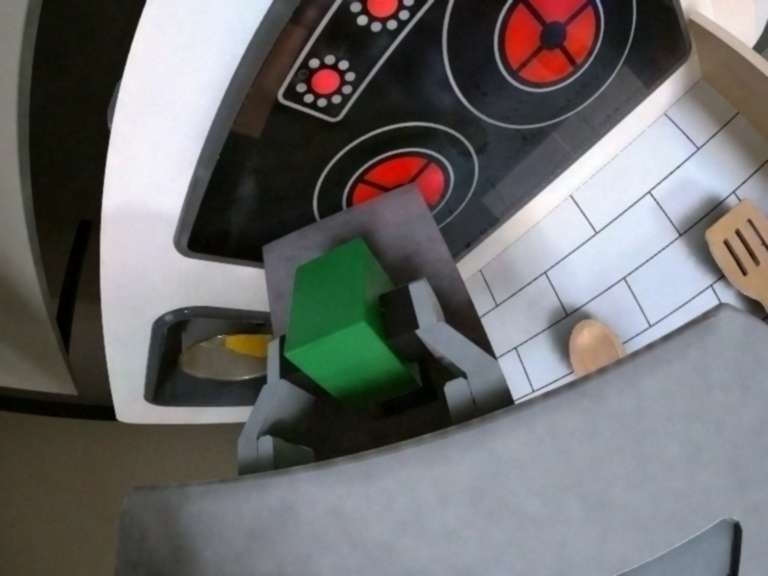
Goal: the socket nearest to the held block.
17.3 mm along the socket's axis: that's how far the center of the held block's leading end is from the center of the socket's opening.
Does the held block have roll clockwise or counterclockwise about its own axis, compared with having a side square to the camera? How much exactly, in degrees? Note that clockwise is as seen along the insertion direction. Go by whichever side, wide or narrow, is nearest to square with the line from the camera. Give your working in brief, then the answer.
Across its leading end, its midline runs from (350, 367) to (415, 342)
Square to the camera, that would run from (355, 379) to (408, 331)
So it's rolled about 28° clockwise
=> clockwise, 28°

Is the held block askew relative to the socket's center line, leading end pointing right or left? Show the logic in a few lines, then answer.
Leading end at (382, 355)
30 mm back along its center line: (336, 304)
If it were straight, that would be at (354, 329)
The difference has a component of 22.1 px left
At about 3.22 px/mm, that's 22.1 / 3.22 = 6.9 mm
Its tail end leans asin(6.9 / 30) = 13° that way, so its leading end points right
=> right

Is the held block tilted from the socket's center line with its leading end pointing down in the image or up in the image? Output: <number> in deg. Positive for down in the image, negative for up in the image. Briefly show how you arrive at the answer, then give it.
Leading end at (382, 355)
30 mm back along its center line: (336, 304)
If it were straight, that would be at (354, 329)
The difference has a component of 29.6 px up in the image
At about 3.2 px/mm, that's 29.6 / 3.2 = 9.2 mm
Its tail end leans asin(9.2 / 30) = 18° that way, so its leading end points down in the image
=> 18

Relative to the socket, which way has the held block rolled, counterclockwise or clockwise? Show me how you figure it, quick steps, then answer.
Across its leading end, its midline runs from (350, 367) to (415, 342)
Matched to the socket, that would run from (351, 368) to (414, 340)
So it's rolled about 4° clockwise
=> clockwise
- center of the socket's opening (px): (391, 365)
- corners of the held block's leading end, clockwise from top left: (349, 328), (408, 304), (423, 388), (352, 411)
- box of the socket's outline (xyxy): [349, 312, 438, 421]
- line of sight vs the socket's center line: 19°
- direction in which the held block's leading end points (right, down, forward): [0.46, 0.64, 0.62]
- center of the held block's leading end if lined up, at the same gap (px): (380, 355)
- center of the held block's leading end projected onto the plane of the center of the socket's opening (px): (393, 365)
